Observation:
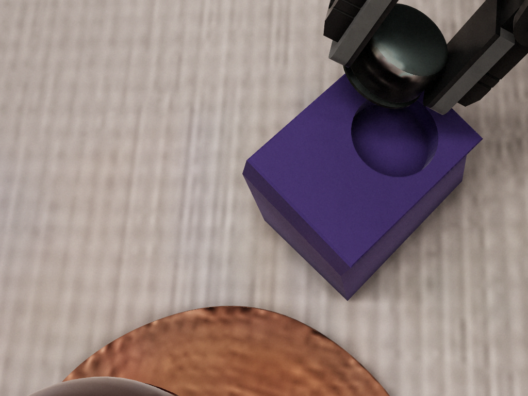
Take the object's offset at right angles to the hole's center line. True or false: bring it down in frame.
True
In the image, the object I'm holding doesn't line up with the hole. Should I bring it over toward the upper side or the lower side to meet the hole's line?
lower
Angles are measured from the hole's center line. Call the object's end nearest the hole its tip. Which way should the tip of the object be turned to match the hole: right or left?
Right
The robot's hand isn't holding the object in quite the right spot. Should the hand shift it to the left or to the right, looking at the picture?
It should shift it to the right.
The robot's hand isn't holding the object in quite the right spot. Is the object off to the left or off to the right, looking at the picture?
It's off to the left.
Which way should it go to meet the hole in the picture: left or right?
Right
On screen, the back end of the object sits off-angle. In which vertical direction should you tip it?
Down
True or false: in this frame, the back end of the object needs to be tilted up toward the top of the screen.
False
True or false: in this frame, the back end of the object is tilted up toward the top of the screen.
True
